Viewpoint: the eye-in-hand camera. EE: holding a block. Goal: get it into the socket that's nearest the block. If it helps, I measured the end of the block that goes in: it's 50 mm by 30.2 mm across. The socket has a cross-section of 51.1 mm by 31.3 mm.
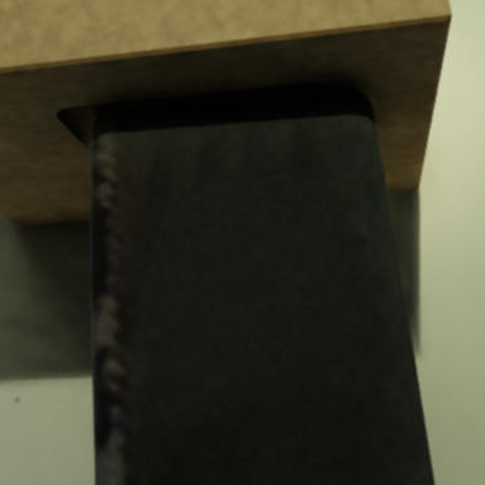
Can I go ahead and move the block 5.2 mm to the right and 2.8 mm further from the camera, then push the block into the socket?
No. That move goes the wrong way. Move the block 5.2 mm to the left and 2.8 mm further from the camera. Then guide it straight in.
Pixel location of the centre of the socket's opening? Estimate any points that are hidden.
(206,123)
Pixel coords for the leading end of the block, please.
(233,116)
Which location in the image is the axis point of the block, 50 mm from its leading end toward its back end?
(259,414)
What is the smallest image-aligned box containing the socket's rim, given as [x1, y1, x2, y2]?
[50, 77, 344, 160]
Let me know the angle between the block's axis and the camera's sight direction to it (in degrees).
71°
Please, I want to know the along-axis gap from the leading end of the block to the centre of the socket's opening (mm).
0.1 mm
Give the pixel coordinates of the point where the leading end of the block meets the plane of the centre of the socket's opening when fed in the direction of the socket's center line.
(233,116)
